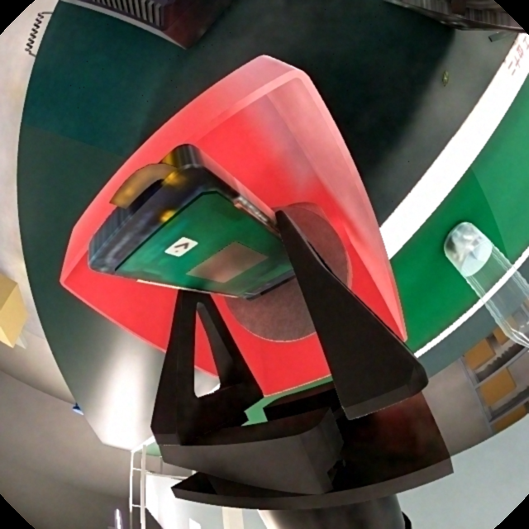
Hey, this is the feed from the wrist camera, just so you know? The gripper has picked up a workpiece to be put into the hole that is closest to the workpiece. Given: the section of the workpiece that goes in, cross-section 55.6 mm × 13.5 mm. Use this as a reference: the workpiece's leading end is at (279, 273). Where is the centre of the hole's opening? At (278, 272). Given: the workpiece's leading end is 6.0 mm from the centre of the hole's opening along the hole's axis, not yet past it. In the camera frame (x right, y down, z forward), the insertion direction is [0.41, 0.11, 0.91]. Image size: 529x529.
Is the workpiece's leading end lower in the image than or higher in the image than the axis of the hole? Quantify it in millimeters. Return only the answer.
lower, 0.7 mm
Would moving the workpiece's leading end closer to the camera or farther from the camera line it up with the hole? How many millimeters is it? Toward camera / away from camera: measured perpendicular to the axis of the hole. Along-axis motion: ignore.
farther, 3.3 mm
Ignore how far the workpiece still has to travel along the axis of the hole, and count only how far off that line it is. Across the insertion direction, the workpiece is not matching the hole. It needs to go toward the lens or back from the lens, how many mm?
Back from the lens, 3.3 mm.
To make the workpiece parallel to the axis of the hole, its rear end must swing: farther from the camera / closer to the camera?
closer
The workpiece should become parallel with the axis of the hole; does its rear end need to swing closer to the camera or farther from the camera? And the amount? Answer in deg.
closer, 4°
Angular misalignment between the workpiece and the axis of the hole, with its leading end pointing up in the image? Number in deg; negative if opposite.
-4
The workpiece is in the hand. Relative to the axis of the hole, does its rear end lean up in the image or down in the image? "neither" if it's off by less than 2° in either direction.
up
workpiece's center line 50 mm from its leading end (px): (236, 256)
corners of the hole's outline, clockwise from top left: (238, 280), (310, 239), (322, 263), (247, 302)
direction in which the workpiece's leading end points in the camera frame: [0.45, 0.19, 0.87]
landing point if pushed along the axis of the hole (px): (282, 274)
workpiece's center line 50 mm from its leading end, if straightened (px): (241, 266)
